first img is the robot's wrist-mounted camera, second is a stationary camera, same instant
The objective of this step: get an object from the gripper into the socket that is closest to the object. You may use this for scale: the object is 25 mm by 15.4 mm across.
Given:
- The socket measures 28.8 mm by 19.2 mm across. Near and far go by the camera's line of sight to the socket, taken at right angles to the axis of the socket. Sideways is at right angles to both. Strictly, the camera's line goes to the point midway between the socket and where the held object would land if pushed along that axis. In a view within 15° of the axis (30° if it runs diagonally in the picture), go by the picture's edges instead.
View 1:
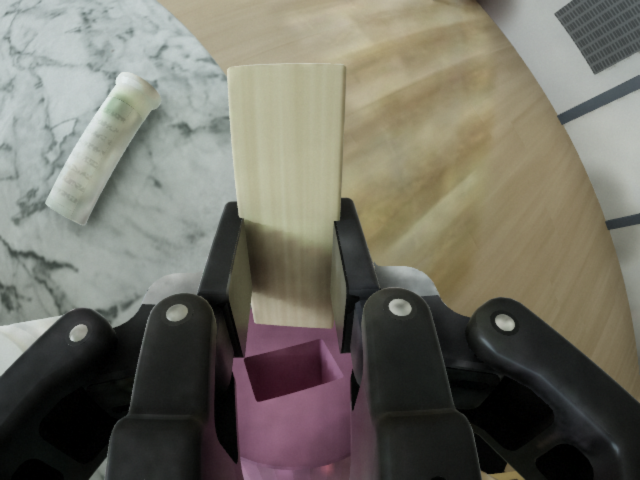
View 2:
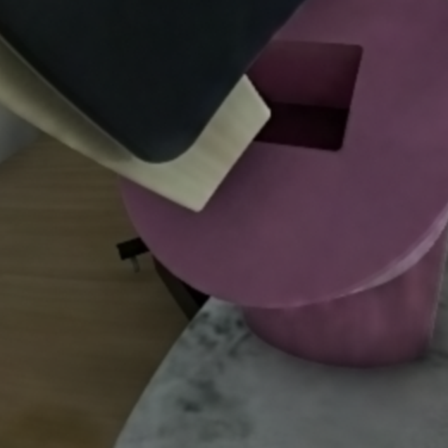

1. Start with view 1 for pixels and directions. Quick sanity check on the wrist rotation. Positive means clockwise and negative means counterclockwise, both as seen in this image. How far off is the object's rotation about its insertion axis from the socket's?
25°
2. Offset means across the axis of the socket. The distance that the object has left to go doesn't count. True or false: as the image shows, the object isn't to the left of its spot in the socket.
True
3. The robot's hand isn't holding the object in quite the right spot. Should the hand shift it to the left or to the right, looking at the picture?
It should shift it to the left.
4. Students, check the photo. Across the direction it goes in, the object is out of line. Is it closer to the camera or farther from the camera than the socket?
Farther
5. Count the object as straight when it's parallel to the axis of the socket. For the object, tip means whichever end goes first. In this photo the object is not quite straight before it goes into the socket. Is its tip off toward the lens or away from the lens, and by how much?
Away from the lens, 4°
